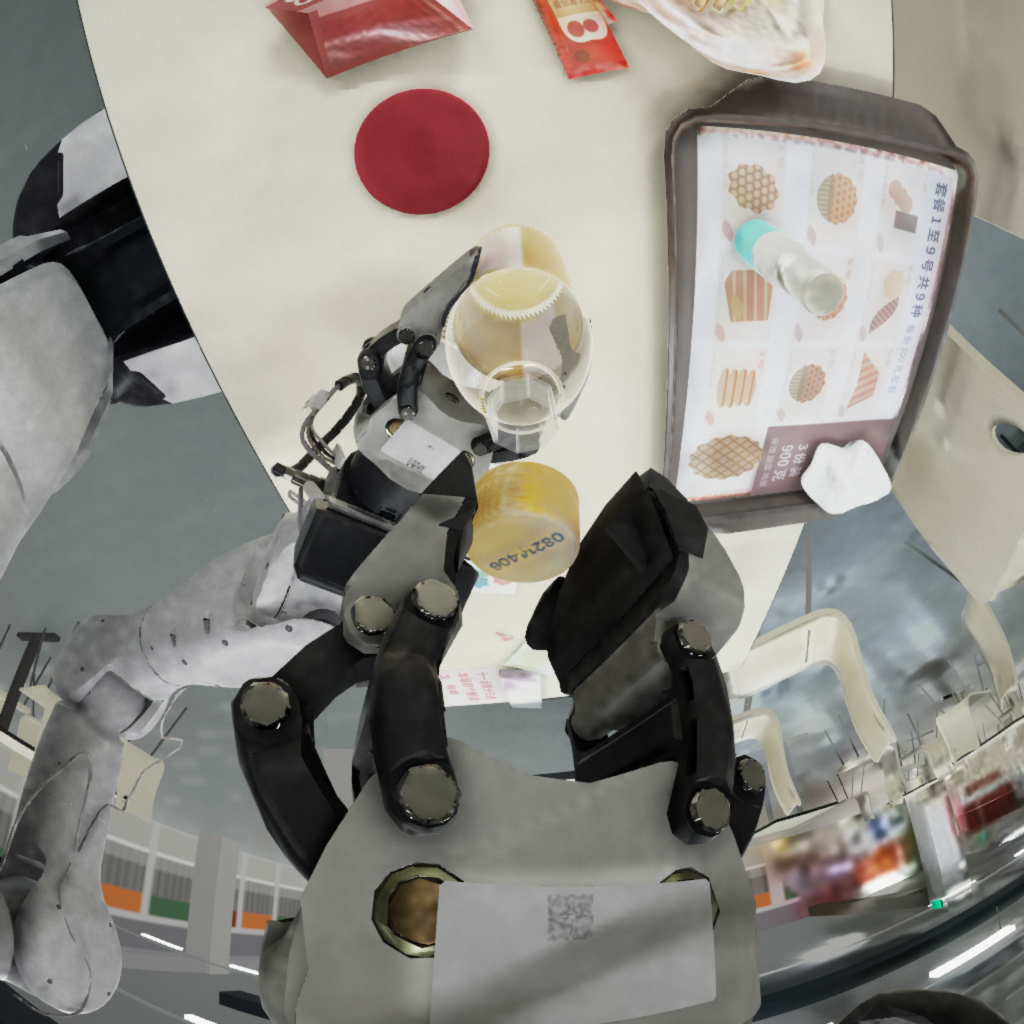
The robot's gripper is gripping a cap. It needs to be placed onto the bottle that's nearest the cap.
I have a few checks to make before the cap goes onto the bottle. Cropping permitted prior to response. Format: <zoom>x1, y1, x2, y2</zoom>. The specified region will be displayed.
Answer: <zoom>360, 310, 660, 610</zoom>
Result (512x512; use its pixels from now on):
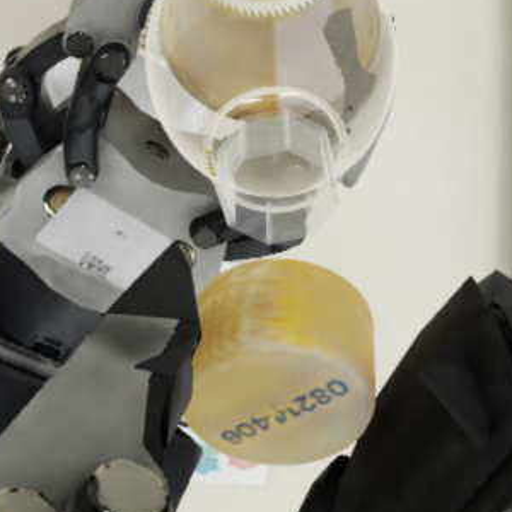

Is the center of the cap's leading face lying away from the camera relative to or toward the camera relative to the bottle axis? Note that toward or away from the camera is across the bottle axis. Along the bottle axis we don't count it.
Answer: Toward

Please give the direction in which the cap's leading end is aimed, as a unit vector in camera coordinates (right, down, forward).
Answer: [0.05, -0.72, 0.69]

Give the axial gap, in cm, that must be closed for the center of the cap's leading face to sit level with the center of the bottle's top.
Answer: 3.8 cm

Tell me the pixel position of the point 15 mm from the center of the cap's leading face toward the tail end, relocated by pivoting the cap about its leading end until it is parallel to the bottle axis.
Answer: (284,400)

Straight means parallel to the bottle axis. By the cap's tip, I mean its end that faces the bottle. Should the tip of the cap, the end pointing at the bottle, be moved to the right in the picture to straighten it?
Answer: No

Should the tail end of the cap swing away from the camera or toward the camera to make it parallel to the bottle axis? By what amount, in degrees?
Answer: Toward, 1 degree

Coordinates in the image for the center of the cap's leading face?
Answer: (280,327)

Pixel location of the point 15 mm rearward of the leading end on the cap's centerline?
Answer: (276,400)

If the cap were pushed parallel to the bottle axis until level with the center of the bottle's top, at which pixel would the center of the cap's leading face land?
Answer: (273,185)

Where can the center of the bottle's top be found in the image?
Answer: (277,197)
